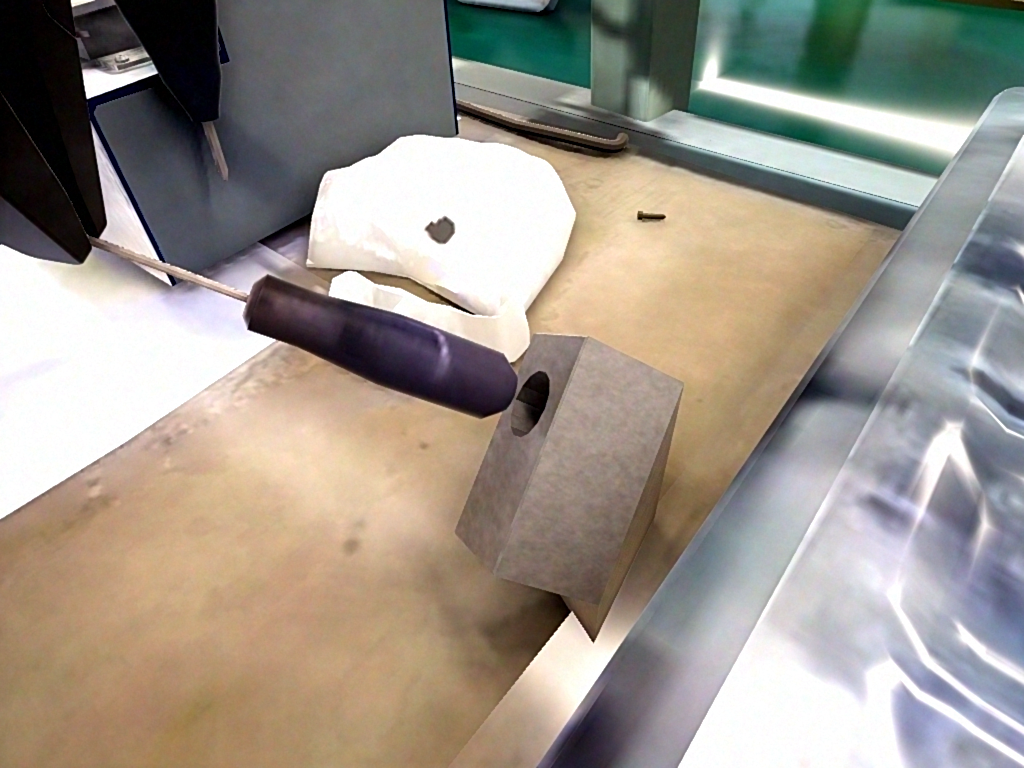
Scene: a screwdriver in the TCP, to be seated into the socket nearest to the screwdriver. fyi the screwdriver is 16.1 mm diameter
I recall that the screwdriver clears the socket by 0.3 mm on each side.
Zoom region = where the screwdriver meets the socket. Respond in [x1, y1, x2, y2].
[180, 240, 590, 650]
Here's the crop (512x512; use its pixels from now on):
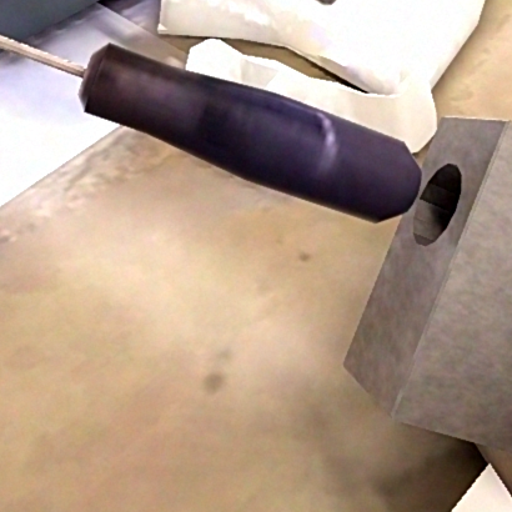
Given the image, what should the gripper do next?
Tilt the screwdriver's back end 3° toward the top of the picture and 2° toward the viewer, pivoting on its leading end. Move the screwdriver 0.5 mm toward the bottom of the picture. Then push it straight in.
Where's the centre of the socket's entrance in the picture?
(436,204)
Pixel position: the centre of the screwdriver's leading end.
(409,190)
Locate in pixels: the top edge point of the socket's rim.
(453,163)
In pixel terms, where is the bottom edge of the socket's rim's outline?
(419,245)
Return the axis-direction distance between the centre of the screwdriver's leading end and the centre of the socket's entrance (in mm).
6.2 mm
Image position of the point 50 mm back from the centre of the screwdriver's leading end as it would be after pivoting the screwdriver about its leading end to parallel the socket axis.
(140,77)
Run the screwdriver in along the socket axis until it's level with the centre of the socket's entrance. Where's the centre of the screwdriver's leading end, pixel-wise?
(437,201)
